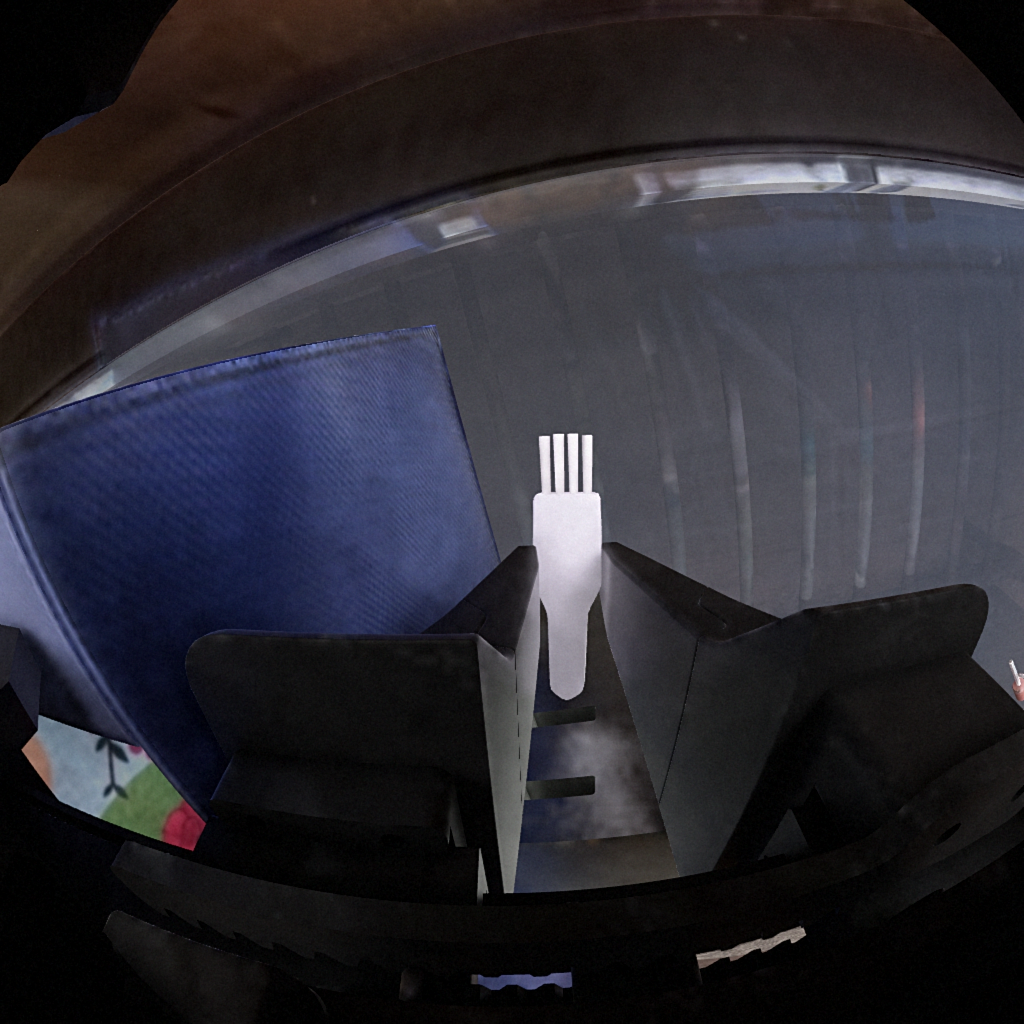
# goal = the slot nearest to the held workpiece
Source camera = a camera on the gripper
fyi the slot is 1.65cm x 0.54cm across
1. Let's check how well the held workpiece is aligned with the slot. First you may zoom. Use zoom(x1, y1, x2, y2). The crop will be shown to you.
zoom(360, 410, 730, 780)
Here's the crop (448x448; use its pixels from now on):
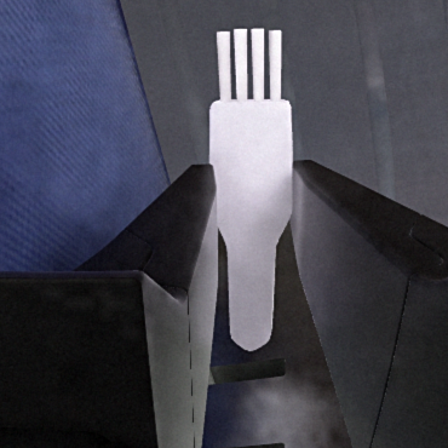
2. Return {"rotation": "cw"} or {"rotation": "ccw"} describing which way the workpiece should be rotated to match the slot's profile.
{"rotation": "ccw"}
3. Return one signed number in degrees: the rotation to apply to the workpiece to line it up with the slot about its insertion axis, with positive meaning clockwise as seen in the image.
-2
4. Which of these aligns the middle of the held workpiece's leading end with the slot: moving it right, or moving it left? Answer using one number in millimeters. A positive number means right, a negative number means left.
-2.4
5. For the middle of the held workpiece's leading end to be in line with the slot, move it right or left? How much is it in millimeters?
Left, 2.4 mm
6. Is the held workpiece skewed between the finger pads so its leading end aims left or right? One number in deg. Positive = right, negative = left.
0
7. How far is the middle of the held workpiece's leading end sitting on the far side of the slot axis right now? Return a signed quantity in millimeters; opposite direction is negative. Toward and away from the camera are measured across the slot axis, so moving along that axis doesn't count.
-0.4
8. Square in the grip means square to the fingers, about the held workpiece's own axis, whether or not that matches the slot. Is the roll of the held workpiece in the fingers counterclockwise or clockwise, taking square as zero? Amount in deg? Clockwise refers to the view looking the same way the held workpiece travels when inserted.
Clockwise, 11°
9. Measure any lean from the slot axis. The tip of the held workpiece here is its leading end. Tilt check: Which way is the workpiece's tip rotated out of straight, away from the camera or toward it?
The tip is rotated 11° toward the camera.
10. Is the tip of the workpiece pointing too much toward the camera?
Yes
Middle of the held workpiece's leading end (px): (251, 347)
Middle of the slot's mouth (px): (246, 371)
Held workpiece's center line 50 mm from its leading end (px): (250, 97)
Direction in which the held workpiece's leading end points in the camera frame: [0.03, 0.99, 0.14]
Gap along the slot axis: 6.7 mm
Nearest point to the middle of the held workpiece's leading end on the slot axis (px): (239, 349)
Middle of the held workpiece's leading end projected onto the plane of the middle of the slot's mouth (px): (257, 369)
